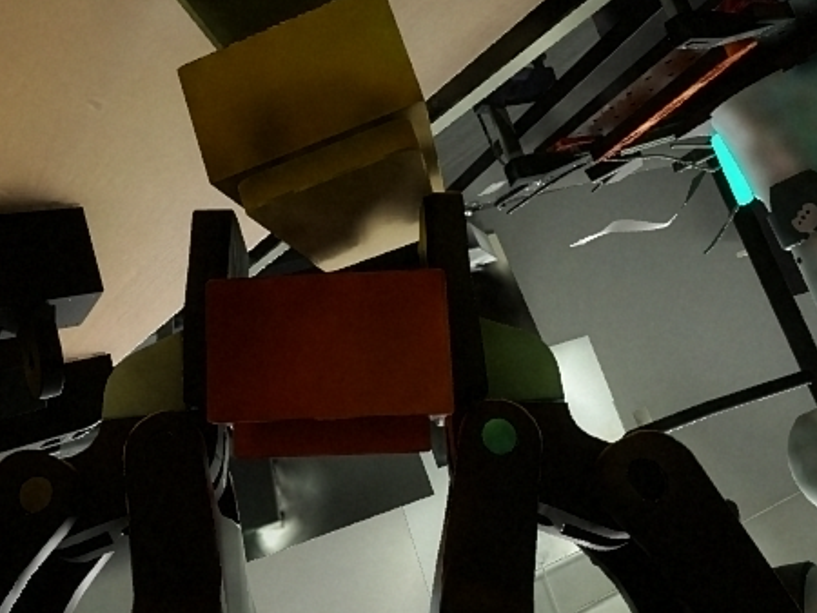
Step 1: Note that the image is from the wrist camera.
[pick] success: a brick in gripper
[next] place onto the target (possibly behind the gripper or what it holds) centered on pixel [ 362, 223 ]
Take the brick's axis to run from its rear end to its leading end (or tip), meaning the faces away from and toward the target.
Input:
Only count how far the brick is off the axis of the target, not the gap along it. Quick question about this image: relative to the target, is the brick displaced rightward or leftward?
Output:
It's displaced leftward.
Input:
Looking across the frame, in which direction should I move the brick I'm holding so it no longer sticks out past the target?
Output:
To the right.
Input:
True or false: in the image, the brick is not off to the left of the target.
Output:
False
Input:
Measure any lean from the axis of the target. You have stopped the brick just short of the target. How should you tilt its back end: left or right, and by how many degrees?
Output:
Right, 15°
